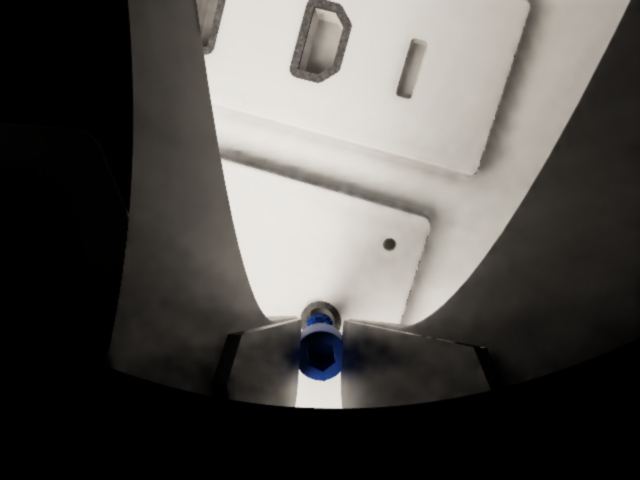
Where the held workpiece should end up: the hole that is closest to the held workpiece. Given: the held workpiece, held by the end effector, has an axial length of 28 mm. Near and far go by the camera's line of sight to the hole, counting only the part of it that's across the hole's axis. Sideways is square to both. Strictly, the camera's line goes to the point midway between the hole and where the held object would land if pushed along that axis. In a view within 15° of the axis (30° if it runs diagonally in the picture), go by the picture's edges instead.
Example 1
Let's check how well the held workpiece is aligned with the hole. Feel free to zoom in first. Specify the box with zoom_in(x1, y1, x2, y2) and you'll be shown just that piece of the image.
zoom_in(250, 280, 350, 380)
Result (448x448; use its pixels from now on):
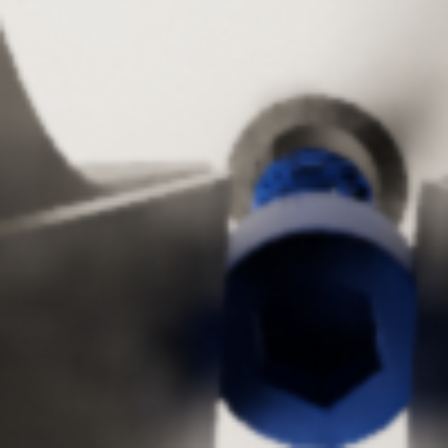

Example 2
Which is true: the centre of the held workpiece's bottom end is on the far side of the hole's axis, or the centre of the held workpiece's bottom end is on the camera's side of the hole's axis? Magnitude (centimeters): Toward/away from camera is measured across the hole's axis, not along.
0.03 cm to the far side

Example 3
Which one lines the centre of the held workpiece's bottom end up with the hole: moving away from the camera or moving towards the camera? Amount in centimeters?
0.03 cm towards

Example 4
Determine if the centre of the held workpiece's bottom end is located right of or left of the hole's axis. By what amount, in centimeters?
0.04 cm right

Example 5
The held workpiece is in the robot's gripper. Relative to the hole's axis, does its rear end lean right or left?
Right

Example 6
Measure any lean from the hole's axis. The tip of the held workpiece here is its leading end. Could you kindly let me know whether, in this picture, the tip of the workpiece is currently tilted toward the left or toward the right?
The tip is tilted toward the left.

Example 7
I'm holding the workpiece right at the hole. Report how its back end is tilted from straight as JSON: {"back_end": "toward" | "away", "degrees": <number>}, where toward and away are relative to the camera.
{"back_end": "toward", "degrees": 4}

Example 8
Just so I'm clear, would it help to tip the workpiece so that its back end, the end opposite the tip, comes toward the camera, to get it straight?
No
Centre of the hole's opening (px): [315, 186]
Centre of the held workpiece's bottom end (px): [313, 205]
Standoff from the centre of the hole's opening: 0.31 cm
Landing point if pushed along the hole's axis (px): [318, 193]
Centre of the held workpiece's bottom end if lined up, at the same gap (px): [310, 198]
